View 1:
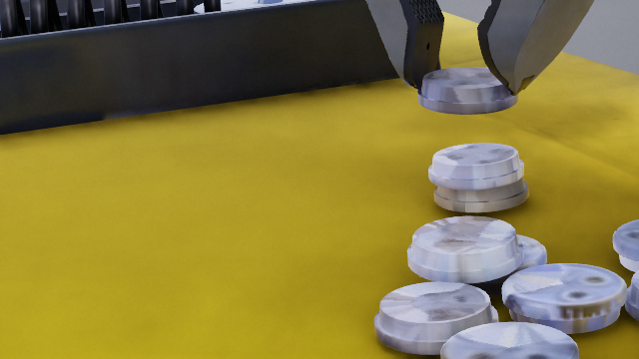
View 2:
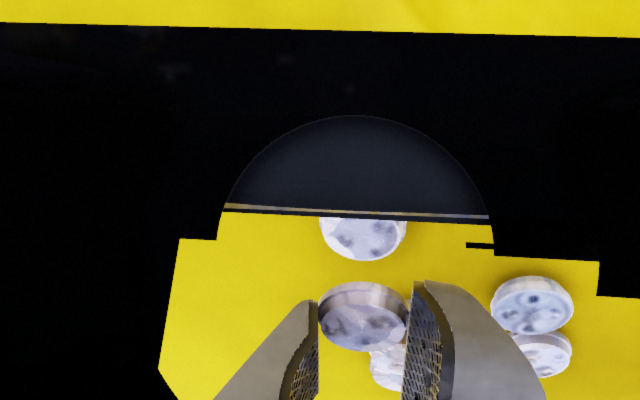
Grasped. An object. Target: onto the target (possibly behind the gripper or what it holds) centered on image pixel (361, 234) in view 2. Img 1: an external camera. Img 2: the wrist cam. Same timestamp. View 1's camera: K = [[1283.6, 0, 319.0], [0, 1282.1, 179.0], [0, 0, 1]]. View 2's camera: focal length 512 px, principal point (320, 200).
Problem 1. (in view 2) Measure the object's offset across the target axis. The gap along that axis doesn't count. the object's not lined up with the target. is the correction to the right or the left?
to the left
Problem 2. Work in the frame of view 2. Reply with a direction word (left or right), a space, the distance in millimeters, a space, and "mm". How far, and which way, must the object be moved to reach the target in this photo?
left 3 mm
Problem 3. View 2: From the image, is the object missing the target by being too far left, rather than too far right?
No
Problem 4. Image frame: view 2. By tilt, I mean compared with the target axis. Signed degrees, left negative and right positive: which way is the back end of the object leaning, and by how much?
+3°
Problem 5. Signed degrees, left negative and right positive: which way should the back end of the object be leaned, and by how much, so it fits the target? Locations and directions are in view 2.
-3°
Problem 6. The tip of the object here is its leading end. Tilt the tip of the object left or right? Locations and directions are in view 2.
Right
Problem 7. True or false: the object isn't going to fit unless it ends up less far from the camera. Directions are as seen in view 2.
True
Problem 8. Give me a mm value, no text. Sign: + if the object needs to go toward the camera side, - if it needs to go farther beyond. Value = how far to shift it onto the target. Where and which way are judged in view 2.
12
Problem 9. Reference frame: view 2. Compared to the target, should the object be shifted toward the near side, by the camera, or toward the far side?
Toward the near side, 12 mm.
